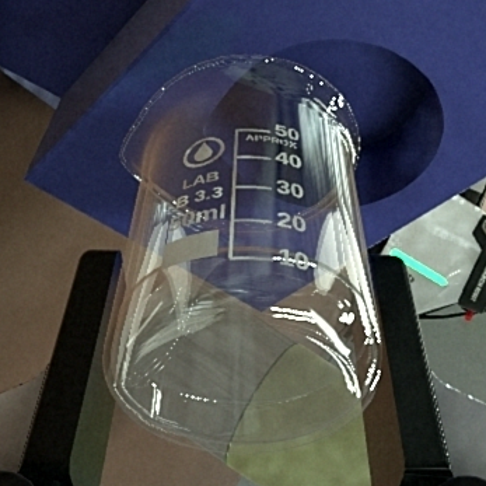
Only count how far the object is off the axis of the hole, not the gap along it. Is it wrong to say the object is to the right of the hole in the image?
Yes
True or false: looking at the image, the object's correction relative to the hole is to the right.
True
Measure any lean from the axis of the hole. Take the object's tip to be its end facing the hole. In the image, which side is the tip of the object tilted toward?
Left
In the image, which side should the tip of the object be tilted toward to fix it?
Right
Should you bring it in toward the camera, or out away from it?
In toward the camera
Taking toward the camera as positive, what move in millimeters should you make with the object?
2.5 mm
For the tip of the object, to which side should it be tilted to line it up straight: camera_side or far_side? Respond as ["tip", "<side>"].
["tip", "camera_side"]
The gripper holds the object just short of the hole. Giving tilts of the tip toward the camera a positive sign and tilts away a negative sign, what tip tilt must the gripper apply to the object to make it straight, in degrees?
+4°
